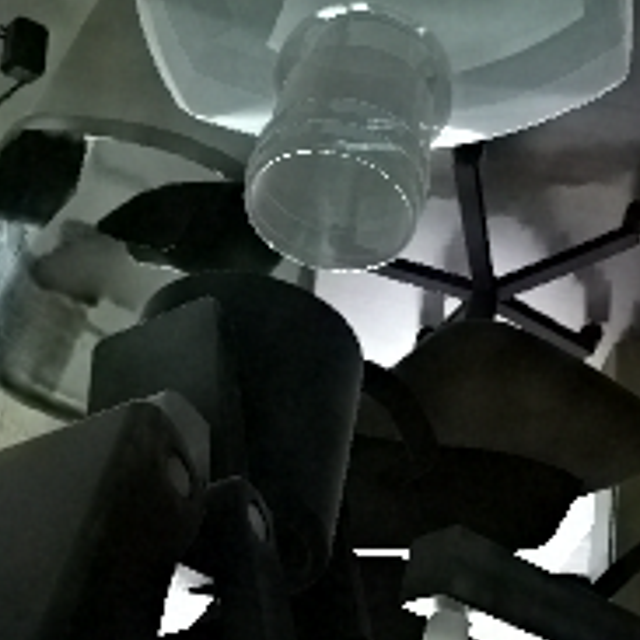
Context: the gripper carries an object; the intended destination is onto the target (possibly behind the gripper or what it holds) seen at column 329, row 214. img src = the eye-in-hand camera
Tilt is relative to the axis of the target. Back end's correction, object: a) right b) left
b
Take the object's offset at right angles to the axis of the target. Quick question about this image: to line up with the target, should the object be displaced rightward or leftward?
It should be displaced rightward.
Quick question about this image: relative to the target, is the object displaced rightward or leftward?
It's displaced leftward.
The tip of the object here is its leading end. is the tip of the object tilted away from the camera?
yes
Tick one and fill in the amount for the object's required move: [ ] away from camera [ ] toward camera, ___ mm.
Toward camera, 8.4 mm
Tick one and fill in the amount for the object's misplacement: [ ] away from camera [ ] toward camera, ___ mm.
Away from camera, 8.4 mm
